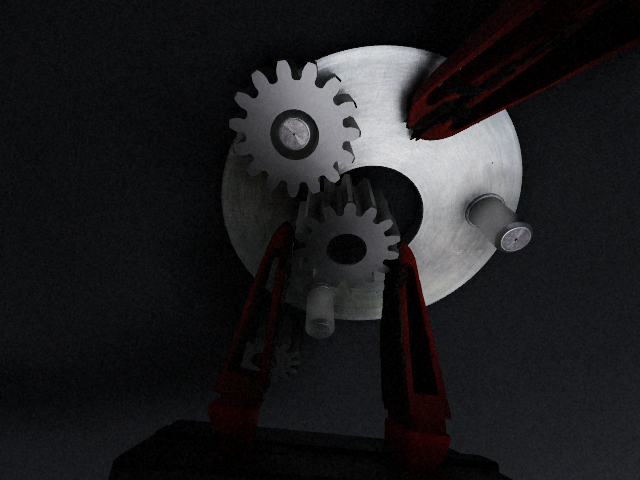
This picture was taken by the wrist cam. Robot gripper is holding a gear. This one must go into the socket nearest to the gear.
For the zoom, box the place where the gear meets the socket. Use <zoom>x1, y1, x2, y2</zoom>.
<zoom>200, 70, 460, 330</zoom>
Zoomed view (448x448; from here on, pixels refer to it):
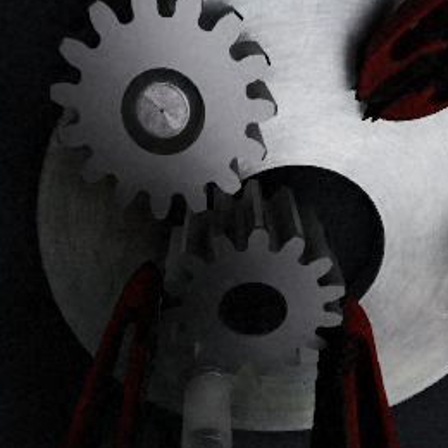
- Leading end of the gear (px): [247, 253]
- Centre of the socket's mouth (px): [289, 257]
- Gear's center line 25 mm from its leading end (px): [252, 309]
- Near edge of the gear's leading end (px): [229, 180]
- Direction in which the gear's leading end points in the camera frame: [0.03, -0.58, 0.81]
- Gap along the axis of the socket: 2.8 mm
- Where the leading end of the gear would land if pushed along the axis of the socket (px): [247, 248]
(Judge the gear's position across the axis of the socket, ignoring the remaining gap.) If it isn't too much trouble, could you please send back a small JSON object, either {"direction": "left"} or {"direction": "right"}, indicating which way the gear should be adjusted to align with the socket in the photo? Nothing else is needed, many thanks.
{"direction": "right"}
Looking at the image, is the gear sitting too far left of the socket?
Yes
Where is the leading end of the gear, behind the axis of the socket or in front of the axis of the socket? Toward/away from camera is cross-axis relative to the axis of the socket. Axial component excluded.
In front
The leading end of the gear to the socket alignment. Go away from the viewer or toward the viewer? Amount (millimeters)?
Away, 5.5 mm
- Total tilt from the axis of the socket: 4°
